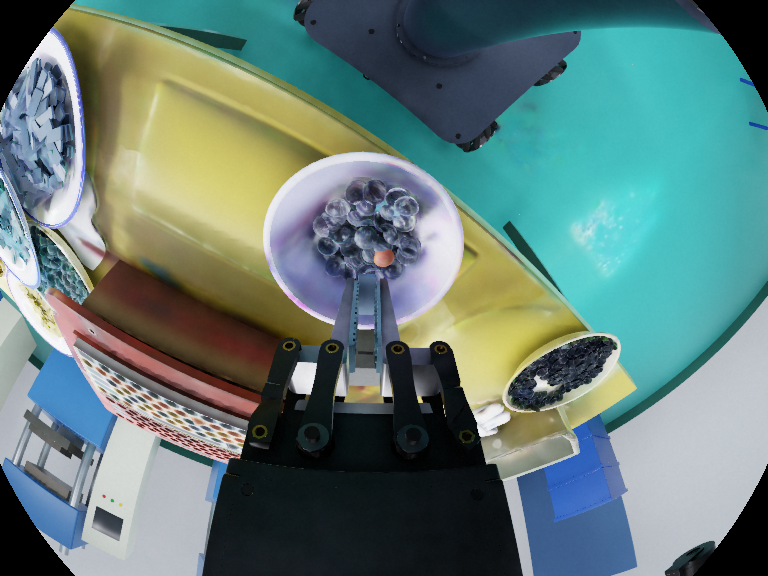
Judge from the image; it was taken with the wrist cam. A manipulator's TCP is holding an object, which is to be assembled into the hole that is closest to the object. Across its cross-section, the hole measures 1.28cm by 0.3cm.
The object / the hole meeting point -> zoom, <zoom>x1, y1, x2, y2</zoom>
<zoom>300, 260, 440, 400</zoom>
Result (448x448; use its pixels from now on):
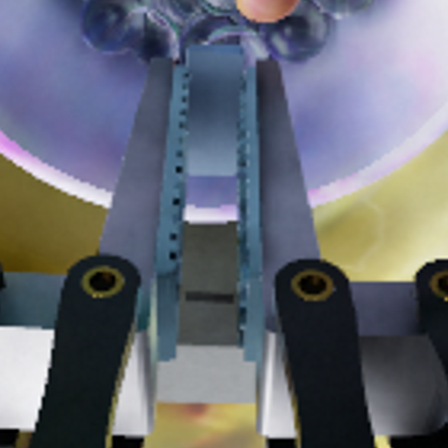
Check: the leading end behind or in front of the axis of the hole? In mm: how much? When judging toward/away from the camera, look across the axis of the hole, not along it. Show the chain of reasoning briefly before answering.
Leading end at (212, 173), hole at (210, 297)
Gap along the axis ≈ 40.1 mm
Pushed straight in, it lands at (201, 284)
Its miss has a component of 12.2 px away from the viewer
Scale that way ≈ 3.11 px/mm
Offset = 12.2 / 3.11 = 3.9 mm
So: behind, 3.9 mm
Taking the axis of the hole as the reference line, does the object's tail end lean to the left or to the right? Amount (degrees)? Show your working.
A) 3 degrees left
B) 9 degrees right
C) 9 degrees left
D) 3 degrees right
Leading end at (212, 173)
30 mm back along its center line: (215, 65)
If it were straight, that would be at (223, 68)
The difference has a component of 8.3 px to the left
At about 4.95 px/mm, that's 8.3 / 4.95 = 1.7 mm
Its tail end leans asin(1.7 / 30) = 3° that way, so its leading end points to the right
So: A
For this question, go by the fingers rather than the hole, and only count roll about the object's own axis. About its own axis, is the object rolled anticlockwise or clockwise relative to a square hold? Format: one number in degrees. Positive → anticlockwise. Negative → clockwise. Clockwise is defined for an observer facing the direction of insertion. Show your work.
Across its leading end, its midline runs from (185, 173) to (238, 173)
Square in the fingers, that would run from (185, 172) to (238, 174)
So it's rolled about 2° anticlockwise
So: 2
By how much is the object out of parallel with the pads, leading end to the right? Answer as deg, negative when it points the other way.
0
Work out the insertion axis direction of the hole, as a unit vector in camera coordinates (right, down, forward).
[-0.11, 0.76, 0.63]
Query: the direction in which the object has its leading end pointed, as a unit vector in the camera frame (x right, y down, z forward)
[-0.06, 0.78, 0.62]
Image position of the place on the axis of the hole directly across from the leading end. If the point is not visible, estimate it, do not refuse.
(222, 187)
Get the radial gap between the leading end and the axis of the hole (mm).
4.7 mm
